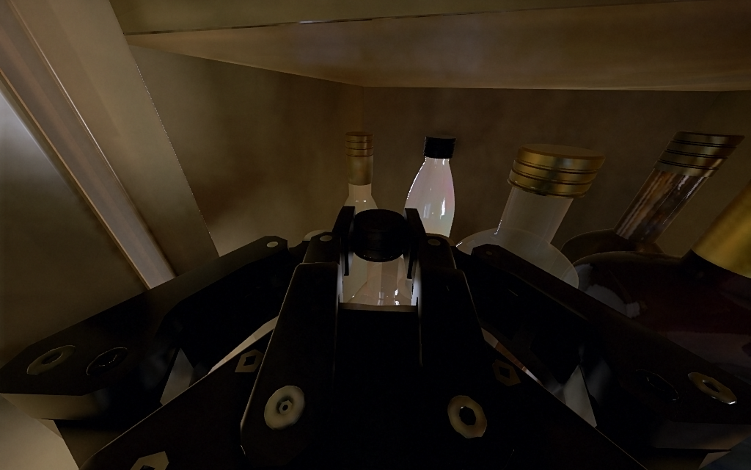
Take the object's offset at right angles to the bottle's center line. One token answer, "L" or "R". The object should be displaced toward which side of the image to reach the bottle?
R
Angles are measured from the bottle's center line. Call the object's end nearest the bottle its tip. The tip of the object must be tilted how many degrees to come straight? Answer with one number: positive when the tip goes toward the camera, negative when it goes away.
-4°
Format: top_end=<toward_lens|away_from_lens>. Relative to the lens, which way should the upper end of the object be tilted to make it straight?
top_end=toward_lens
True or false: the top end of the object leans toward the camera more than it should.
False
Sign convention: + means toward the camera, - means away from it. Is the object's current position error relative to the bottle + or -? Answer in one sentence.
The error is +.
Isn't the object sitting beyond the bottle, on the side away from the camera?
No
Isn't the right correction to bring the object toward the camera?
No
